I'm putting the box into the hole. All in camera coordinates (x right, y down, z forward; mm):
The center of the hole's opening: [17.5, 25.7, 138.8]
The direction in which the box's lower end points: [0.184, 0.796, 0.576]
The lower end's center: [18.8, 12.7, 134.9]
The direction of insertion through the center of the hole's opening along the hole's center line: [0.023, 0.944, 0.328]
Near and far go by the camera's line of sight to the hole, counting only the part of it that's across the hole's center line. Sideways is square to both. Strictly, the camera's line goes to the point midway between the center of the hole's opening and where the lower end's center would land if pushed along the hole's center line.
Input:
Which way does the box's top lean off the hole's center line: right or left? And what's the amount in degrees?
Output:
7 degrees left
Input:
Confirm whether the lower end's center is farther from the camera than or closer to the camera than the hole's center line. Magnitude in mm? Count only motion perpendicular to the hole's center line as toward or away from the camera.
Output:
0.7 mm farther
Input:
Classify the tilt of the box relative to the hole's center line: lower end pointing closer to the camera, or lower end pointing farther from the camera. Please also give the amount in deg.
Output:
18 degrees farther
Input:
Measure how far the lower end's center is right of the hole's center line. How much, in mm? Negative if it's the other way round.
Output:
+1.4
